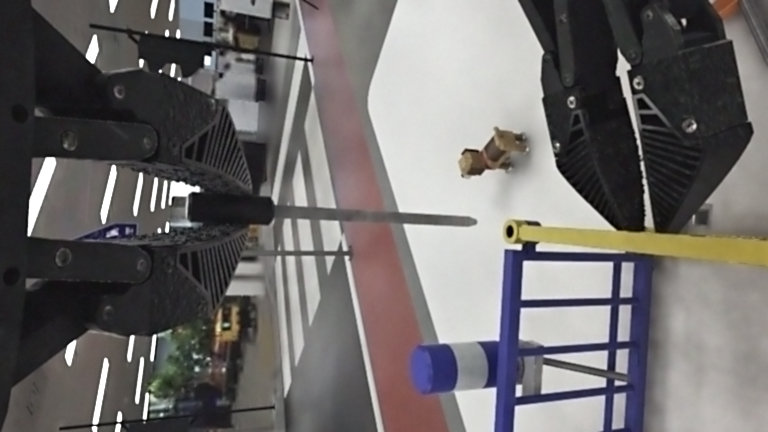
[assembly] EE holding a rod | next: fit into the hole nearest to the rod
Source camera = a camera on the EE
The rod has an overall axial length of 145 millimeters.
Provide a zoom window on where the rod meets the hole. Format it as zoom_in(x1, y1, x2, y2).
zoom_in(420, 160, 530, 270)
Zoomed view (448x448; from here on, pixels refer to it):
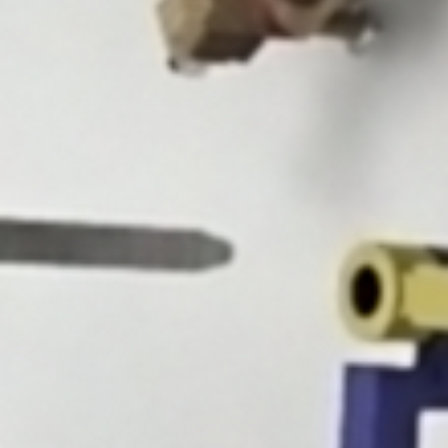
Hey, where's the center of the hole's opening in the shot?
x=365, y=291
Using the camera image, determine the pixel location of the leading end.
x=226, y=252
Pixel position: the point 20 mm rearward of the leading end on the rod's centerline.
x=99, y=245
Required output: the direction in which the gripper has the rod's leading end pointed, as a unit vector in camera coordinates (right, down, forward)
[0.90, 0.05, 0.43]
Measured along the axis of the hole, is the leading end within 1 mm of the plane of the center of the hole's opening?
No
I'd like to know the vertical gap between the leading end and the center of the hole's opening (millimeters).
22.5
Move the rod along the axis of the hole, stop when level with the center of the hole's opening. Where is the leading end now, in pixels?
x=367, y=259
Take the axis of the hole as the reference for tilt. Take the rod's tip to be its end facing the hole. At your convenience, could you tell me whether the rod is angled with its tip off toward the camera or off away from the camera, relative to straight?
Away
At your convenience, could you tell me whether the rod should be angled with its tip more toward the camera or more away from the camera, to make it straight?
Toward
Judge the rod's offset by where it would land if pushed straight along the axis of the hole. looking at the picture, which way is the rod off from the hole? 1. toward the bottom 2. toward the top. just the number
2
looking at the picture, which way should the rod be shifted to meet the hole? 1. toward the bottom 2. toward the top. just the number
1
